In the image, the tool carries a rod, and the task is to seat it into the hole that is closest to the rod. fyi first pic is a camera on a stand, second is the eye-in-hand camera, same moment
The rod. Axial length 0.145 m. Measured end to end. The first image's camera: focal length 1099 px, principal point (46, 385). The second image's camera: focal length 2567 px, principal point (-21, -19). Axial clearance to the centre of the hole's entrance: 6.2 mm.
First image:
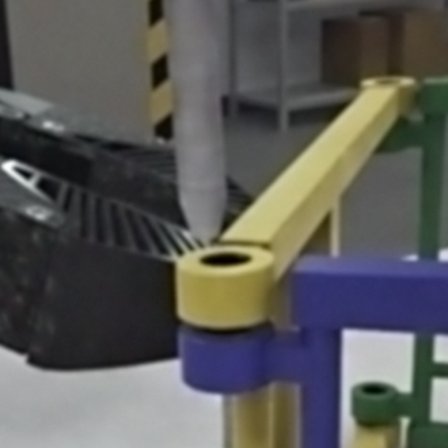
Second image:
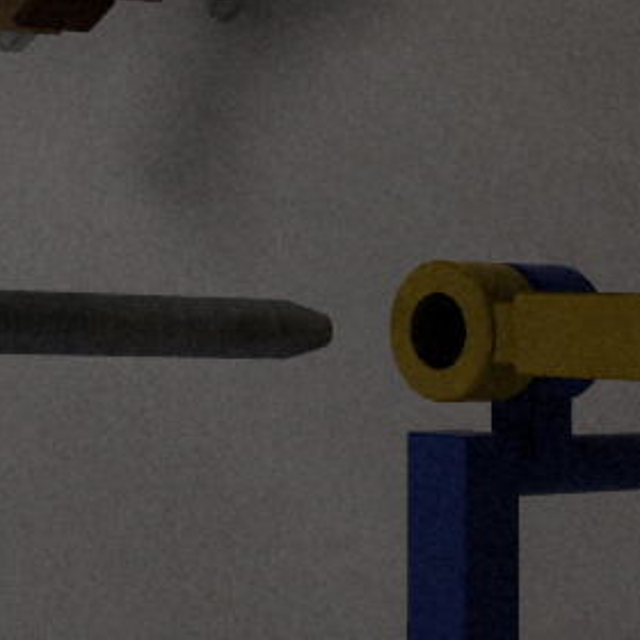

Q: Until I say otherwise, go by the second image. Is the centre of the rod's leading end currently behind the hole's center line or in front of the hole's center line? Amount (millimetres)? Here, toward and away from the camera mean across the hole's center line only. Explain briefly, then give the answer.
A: The second image: leading end at (322, 330), hole at (437, 331)
The first image: leading end at (206, 235), hole at (225, 259)
Let g be the gap along the axis, d the offset away from the second image's camera, and s the offset downward in the second image
s ≈ 0.0 mm
In the second image it looks 11.5 mm out along the axis: 0.7 g + 0.72 d = 11.5
In the first image it looks 3.2 mm out along the axis: 0.96 g - 0.28 d - 0.07 s = 3.2
Solving: g = 6.2 mm, d = 9.9 mm
Answer: 9.9 mm behind
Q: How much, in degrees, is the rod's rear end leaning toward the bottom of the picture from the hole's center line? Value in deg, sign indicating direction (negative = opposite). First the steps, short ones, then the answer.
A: Leading end at (322, 330)
30 mm back along its center line: (71, 323)
If it were straight, that would be at (88, 330)
The difference has a component of 6.2 px toward the top of the picture
At about 10.65 px/mm, that's 6.2 / 10.65 = 0.6 mm
Its rear end leans asin(0.6 / 30) = 1° that way, so its leading end points toward the bottom of the picture
Answer: -1
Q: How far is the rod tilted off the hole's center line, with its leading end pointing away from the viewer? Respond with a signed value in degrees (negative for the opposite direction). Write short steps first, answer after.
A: Leading end at (322, 330)
30 mm back along its center line: (71, 323)
If it were straight, that would be at (88, 330)
The difference has a component of 17.3 px away from the viewer
At about 6.49 px/mm, that's 17.3 / 6.49 = 2.7 mm
Its rear end leans asin(2.7 / 30) = 5° that way, so its leading end points toward the viewer
Answer: -5
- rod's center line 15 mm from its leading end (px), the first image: (197, 123)
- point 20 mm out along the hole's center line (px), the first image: (222, 116)
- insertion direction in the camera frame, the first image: [0.09, 0.92, 0.38]
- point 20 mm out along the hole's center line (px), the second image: (288, 330)
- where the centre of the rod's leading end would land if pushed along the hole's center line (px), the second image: (367, 330)
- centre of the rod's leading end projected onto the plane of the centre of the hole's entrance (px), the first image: (207, 280)
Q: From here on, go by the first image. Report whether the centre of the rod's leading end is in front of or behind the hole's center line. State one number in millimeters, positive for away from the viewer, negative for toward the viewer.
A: -9.6
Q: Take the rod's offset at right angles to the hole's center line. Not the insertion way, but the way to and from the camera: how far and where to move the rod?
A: 9.6 mm farther from the camera
